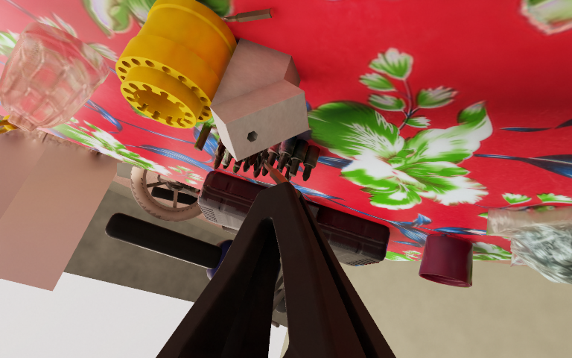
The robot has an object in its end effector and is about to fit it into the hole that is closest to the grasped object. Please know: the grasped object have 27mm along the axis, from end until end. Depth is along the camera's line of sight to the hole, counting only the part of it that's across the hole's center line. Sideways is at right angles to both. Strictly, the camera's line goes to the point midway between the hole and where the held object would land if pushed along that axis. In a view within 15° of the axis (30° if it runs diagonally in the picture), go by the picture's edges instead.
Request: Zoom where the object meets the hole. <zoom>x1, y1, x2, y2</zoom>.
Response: <zoom>210, 110, 310, 210</zoom>
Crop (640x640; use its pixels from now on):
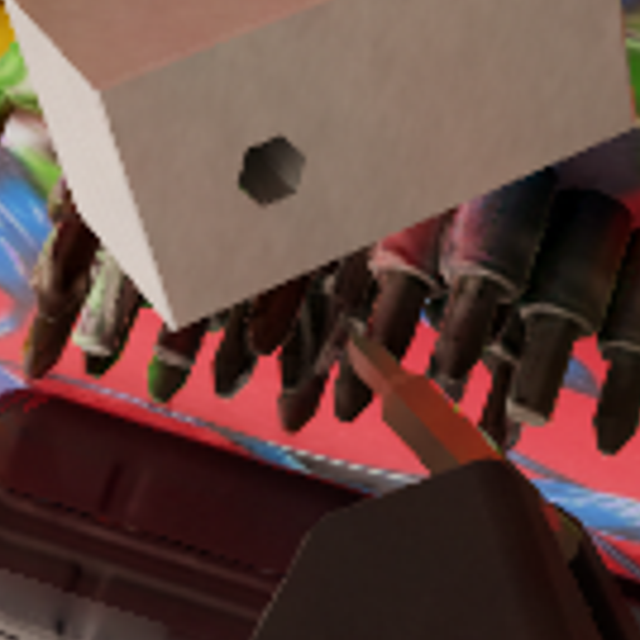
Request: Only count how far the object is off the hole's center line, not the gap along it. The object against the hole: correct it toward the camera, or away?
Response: toward the camera
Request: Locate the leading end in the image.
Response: (352, 339)
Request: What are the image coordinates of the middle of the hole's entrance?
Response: (271, 171)
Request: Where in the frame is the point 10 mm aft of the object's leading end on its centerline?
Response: (419, 411)
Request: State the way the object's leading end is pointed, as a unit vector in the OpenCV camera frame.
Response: [-0.48, -0.50, 0.72]
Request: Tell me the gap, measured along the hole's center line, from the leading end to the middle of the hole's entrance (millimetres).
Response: 19
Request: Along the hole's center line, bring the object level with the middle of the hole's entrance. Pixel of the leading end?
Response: (243, 221)
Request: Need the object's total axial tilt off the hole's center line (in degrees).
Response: 0
